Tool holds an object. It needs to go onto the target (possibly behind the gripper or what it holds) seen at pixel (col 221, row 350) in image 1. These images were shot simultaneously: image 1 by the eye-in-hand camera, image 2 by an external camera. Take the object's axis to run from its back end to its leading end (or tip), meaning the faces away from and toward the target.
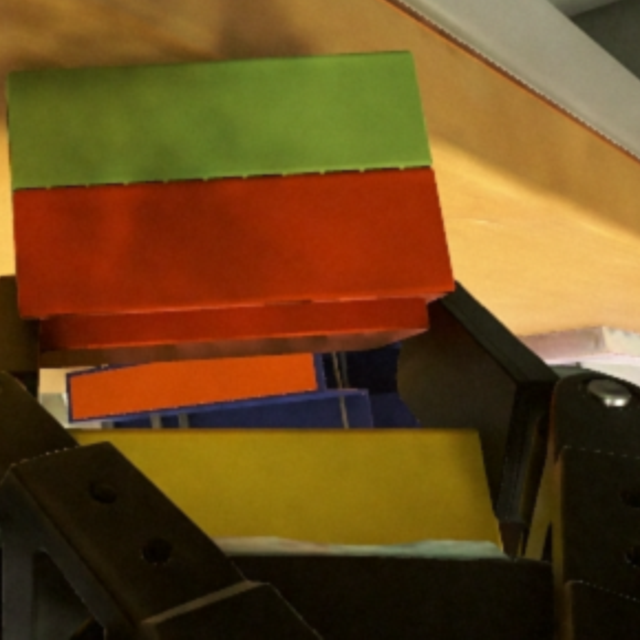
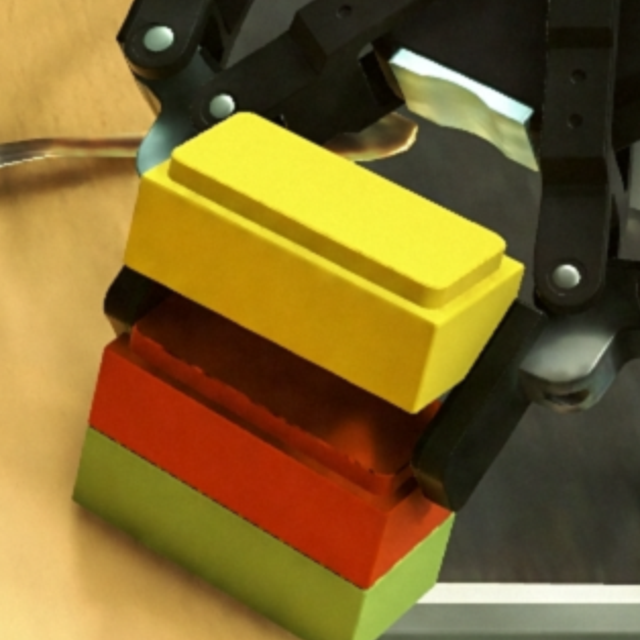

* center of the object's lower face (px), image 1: (232, 445)
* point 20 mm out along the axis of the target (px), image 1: (236, 481)
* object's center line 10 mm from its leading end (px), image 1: (237, 513)
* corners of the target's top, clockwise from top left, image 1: (38, 350), (440, 327), (375, 350), (35, 370)
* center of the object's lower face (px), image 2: (311, 308)
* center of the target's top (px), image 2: (296, 370)
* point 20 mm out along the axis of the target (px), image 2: (317, 287)
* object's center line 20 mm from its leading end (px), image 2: (334, 215)
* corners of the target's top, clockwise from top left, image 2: (125, 327), (207, 264), (467, 414), (388, 482)
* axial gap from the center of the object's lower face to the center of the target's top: 0.015 m
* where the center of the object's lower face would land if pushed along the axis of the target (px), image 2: (296, 370)
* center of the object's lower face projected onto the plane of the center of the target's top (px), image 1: (221, 350)
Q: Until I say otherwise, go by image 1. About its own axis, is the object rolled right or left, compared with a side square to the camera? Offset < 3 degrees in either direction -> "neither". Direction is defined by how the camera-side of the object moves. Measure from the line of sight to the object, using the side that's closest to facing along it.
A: right
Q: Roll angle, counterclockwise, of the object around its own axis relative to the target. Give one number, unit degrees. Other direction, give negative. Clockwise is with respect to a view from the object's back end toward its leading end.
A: 0
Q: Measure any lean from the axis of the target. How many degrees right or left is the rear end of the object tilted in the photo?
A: 2° left.
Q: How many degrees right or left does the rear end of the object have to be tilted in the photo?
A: 2° right.
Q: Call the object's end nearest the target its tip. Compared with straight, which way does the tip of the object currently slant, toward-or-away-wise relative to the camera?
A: Away from the camera
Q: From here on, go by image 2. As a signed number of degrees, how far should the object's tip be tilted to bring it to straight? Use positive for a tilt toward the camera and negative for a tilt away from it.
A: -8°
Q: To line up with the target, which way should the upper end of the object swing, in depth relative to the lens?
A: Toward the lens
